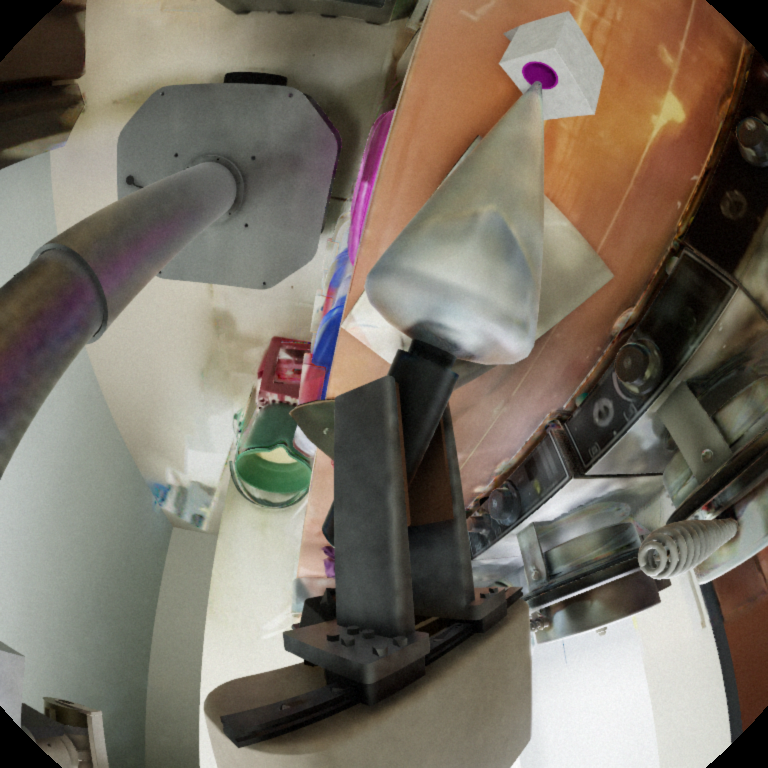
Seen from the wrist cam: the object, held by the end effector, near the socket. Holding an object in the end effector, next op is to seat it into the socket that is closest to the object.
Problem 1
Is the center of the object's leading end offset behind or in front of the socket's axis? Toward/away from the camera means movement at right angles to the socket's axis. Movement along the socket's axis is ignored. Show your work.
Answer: Leading end at (538, 82), socket at (540, 75)
Gap along the axis ≈ 3.7 mm
Pushed straight in, it lands at (540, 78)
Its miss has a component of 2.6 px away from the viewer
Scale that way ≈ 1.29 px/mm
Offset = 2.6 / 1.29 = 2.0 mm
=> behind

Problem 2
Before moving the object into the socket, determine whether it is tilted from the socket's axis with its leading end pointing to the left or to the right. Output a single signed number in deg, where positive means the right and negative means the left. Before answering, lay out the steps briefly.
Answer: Leading end at (538, 82)
50 mm back along its center line: (517, 140)
If it were straight, that would be at (514, 140)
The difference has a component of 2.8 px to the right
At about 2.24 px/mm, that's 2.8 / 2.24 = 1.2 mm
Its back end leans asin(1.2 / 50) = 1° that way, so its leading end points to the left
=> -1

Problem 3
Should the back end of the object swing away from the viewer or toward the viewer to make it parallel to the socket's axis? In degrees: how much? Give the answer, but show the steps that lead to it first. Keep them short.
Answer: If it were straight, the object would be seen about 39° from end-on
It's seen about 38° from end-on
Its back end leans 39 - 38 = 1° toward the viewer, so its leading end points away from the viewer
=> 1 deg away
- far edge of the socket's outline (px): (535, 85)
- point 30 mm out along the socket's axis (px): (527, 107)
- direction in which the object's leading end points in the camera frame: [0.39, -0.92, -0.06]
